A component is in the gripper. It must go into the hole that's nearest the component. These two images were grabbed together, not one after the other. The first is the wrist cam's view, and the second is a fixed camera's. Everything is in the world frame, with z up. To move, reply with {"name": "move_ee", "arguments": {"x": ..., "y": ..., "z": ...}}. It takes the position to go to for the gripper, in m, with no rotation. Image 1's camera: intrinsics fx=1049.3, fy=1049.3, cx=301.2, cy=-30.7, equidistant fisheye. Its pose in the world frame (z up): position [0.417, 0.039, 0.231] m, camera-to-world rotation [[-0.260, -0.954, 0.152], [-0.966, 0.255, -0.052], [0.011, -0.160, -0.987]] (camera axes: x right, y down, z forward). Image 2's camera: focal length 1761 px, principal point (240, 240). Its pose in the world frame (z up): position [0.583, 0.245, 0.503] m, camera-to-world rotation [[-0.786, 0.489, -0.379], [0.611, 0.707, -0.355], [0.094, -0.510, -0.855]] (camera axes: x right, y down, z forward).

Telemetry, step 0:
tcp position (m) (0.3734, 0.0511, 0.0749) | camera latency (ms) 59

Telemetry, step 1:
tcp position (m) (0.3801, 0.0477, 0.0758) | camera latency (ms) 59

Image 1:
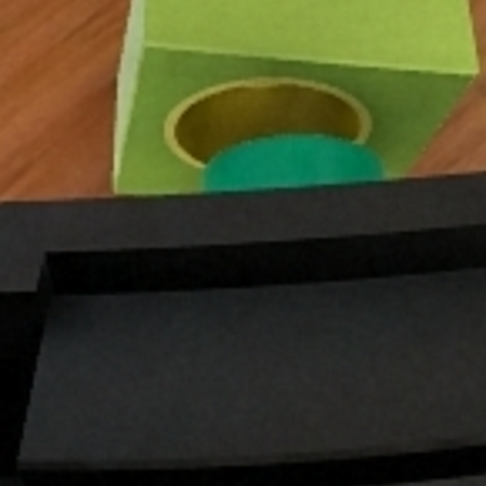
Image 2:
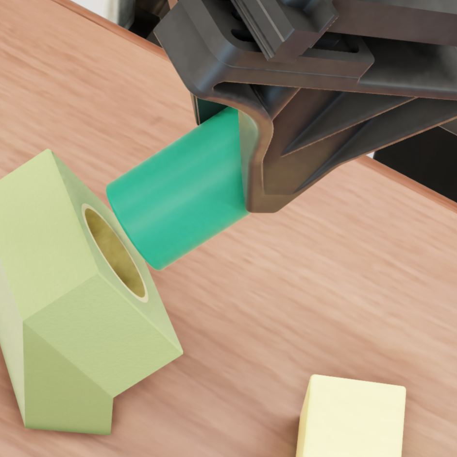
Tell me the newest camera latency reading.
59 ms

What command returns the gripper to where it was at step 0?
{"name": "move_ee", "arguments": {"x": 0.3734, "y": 0.0511, "z": 0.0749}}
